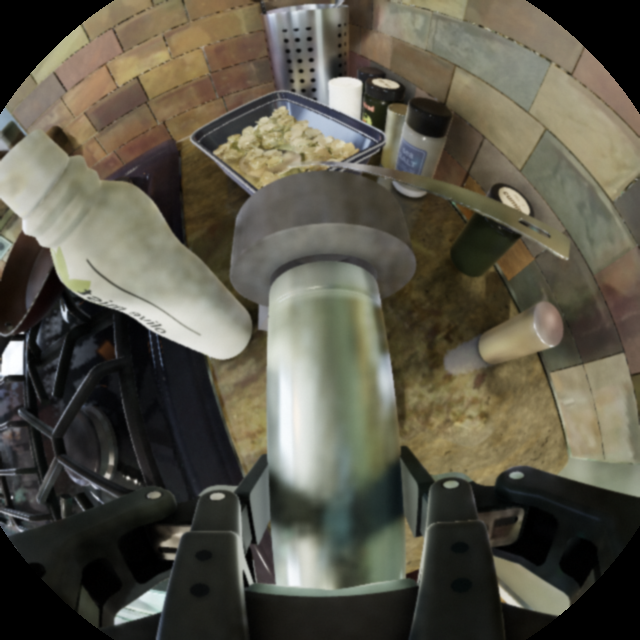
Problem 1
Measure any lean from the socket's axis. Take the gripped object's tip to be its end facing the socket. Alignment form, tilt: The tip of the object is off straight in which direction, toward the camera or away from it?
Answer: The tip is off straight by 9° away from the camera.

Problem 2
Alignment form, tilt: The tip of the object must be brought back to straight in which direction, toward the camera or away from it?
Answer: The tip must be brought back 9° toward the camera.
